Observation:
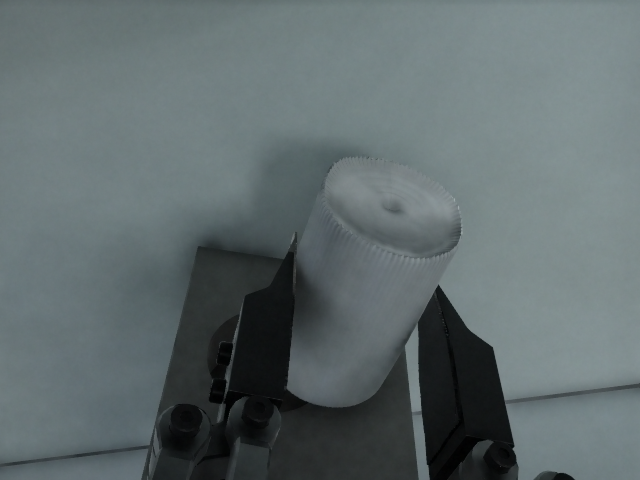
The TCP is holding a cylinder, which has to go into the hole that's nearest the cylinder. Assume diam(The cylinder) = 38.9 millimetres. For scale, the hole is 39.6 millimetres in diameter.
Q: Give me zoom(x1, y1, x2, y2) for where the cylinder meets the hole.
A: zoom(170, 130, 520, 480)
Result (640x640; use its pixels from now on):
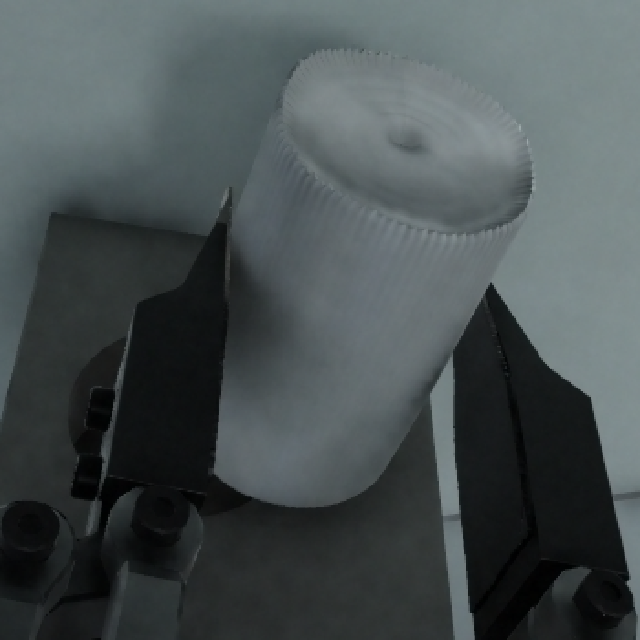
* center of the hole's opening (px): [181, 416]
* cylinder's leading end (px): [283, 412]
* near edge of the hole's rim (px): [151, 512]
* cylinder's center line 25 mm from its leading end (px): [327, 316]
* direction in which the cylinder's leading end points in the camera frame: [-0.26, 0.71, 0.66]
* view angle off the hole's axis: 38°
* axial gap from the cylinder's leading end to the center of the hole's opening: 8 mm
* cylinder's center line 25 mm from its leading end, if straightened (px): [316, 312]

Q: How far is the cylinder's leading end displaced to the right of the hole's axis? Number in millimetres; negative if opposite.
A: 17

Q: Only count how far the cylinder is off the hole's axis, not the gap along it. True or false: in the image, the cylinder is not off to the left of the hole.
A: True

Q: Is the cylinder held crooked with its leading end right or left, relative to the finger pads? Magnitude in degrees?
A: 0°

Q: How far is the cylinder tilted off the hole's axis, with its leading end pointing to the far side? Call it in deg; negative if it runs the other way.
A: 0
